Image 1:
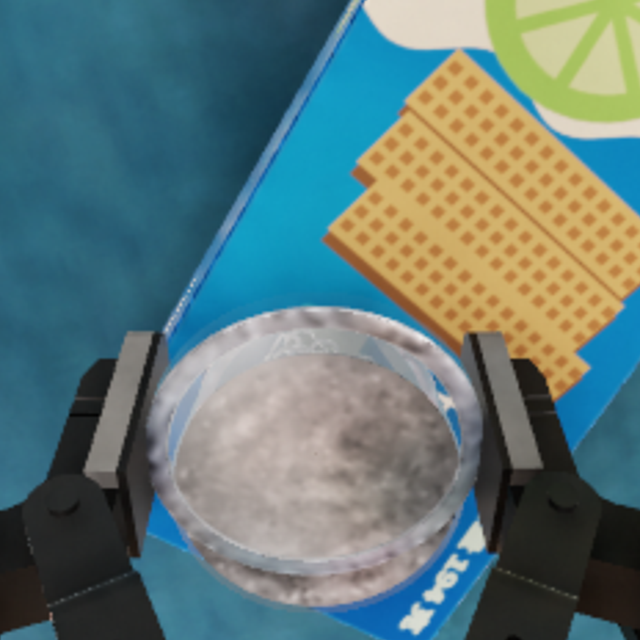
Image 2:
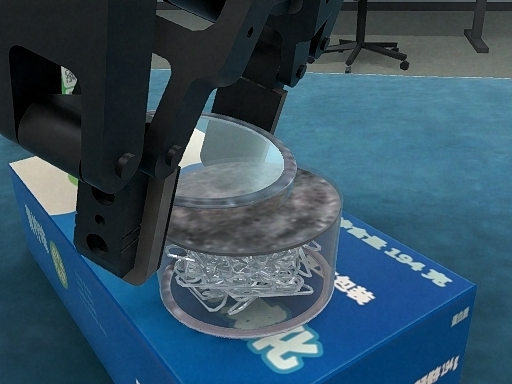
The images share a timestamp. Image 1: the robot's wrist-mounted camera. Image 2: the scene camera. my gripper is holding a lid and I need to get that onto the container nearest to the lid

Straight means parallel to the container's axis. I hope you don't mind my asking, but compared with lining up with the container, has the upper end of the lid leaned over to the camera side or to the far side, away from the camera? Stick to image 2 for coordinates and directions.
Camera side
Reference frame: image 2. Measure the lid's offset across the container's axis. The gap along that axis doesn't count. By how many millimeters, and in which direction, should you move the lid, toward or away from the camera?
7.5 mm toward the camera
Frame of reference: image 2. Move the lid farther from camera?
No
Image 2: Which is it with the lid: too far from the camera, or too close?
Too far from the camera, 7.5 mm.
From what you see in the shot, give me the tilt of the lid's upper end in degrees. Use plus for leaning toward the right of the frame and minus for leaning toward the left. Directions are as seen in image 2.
10°
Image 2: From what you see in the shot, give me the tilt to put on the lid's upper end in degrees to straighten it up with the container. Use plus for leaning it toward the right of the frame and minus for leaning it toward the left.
-10°
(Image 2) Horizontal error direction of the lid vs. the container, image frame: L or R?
L
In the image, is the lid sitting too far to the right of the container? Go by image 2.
No
